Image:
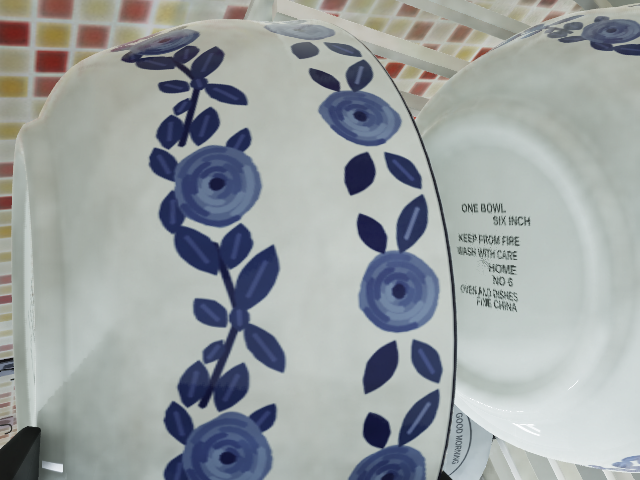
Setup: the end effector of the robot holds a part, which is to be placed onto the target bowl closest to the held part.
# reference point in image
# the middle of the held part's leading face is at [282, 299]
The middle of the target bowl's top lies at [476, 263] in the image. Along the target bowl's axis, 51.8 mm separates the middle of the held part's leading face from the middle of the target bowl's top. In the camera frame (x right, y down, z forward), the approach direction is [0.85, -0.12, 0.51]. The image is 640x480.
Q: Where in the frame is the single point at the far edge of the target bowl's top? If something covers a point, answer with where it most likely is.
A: [387, 280]
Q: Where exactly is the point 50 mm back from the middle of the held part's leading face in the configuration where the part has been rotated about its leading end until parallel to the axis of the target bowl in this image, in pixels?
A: [105, 332]
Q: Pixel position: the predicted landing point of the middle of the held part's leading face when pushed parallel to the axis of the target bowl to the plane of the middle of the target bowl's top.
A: [420, 272]
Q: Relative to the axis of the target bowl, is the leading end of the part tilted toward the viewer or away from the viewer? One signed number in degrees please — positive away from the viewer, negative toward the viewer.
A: -1
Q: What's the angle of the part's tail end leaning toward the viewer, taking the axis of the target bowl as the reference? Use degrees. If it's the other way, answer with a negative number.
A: -1
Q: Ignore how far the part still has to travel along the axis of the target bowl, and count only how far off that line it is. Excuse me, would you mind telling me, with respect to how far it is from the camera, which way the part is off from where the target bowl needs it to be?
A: Too far from the camera
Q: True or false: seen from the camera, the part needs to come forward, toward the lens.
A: True
